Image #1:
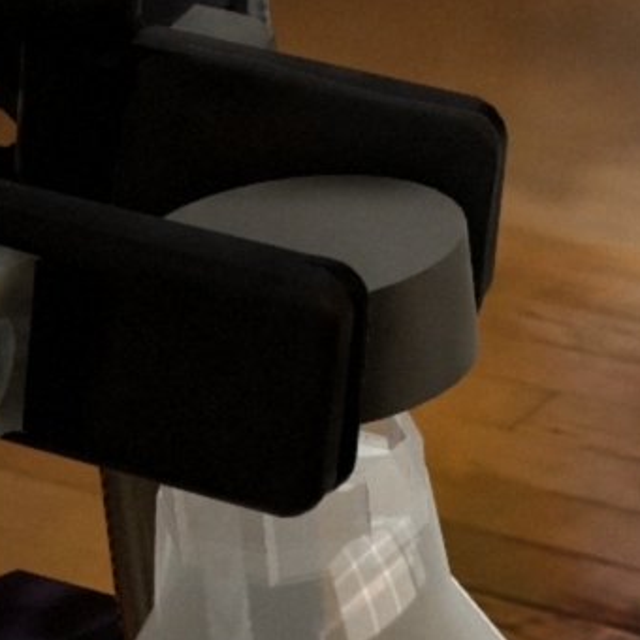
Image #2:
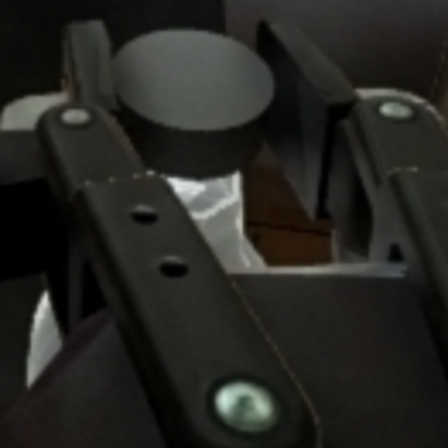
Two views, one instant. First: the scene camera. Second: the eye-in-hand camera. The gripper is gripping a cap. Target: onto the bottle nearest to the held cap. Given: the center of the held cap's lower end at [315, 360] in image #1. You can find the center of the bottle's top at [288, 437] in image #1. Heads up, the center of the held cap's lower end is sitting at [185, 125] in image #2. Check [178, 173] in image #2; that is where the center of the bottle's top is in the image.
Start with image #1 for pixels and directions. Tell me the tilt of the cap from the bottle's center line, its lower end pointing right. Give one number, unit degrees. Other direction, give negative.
2
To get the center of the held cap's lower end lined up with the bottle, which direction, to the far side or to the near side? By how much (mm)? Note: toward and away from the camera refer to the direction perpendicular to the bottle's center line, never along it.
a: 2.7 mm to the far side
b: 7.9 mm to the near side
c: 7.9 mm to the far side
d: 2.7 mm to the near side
a
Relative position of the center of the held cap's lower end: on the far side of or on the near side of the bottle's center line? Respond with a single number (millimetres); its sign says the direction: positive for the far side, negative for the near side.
-2.7
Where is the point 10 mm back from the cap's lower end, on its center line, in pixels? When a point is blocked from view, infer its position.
[301, 258]
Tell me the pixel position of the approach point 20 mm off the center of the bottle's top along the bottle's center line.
[268, 237]
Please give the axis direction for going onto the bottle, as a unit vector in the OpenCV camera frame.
[0.02, 0.91, 0.42]
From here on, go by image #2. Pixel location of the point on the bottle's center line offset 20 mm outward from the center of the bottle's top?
[187, 90]
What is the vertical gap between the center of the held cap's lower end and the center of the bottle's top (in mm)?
8.8
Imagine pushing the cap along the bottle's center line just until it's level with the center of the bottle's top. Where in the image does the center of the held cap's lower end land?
[181, 159]
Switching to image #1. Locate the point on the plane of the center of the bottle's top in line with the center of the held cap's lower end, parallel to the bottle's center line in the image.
[323, 447]
